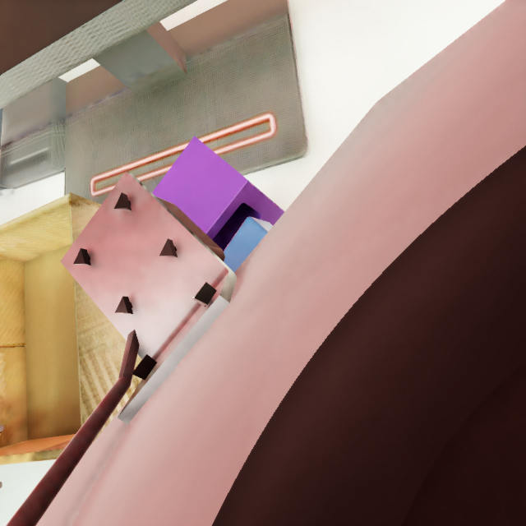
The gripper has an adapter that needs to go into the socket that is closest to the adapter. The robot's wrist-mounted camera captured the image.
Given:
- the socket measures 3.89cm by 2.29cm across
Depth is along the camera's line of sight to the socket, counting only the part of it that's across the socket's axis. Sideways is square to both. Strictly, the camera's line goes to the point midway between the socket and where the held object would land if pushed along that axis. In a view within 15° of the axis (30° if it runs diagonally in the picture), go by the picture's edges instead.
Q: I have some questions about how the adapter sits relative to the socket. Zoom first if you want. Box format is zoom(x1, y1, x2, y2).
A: zoom(150, 160, 290, 300)
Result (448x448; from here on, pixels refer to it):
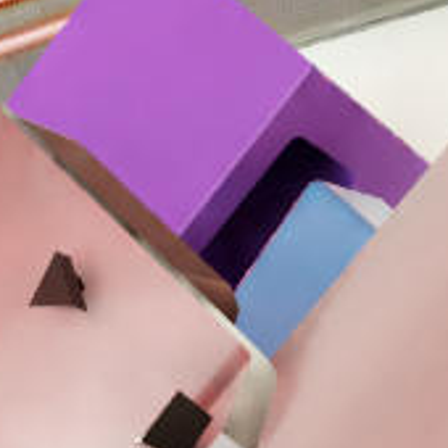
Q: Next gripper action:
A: Roll the adapter 8 degrees clockwise, as seen from its back end. Then push it straight in.
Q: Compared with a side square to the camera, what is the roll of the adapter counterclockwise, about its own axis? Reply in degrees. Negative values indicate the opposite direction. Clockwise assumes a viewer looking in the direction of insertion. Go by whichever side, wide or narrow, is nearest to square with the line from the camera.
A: 18
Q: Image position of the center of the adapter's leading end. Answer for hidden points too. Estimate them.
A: (274, 277)
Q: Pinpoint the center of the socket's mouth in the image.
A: (251, 253)
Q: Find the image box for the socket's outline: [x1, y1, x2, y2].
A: [133, 132, 359, 358]
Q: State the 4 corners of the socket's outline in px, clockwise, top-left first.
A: (296, 132), (359, 176), (212, 358), (133, 337)
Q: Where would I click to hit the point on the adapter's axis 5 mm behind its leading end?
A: (294, 298)
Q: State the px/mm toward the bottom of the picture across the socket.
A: 6.4
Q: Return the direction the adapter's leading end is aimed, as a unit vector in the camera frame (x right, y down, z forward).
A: [-0.67, -0.63, 0.40]
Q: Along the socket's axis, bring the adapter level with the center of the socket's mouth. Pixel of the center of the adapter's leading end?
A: (250, 255)
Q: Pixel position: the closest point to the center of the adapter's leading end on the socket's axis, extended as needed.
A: (274, 276)
